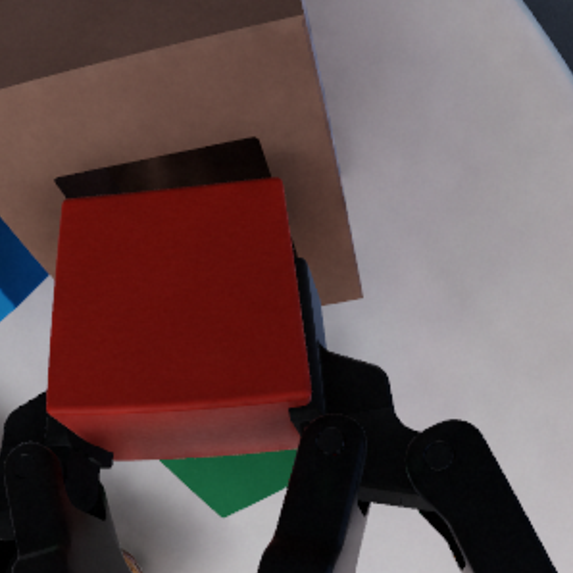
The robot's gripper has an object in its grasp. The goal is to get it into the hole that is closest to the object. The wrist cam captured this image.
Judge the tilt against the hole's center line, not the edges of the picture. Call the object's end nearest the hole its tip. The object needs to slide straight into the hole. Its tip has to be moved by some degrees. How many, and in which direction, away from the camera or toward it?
5 degrees, away from the camera.
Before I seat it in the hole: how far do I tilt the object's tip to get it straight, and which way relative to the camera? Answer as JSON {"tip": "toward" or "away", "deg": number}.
{"tip": "away", "deg": 5}
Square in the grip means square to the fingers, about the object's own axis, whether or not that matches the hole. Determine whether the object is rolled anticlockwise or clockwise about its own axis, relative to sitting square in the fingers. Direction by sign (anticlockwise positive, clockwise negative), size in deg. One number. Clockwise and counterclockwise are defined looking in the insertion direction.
-11
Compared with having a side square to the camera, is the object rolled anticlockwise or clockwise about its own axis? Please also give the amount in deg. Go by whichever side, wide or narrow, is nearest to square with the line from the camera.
anticlockwise, 8°
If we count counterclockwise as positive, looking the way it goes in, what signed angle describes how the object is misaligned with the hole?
-9°
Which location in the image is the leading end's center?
(185, 242)
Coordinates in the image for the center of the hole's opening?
(184, 222)
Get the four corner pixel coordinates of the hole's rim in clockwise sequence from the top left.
(52, 178), (258, 135), (298, 258), (129, 286)
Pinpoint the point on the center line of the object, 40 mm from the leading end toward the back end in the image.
(192, 396)
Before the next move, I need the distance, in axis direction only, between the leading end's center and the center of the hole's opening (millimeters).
6.1 mm
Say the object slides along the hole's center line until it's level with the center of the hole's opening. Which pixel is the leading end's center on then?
(186, 222)
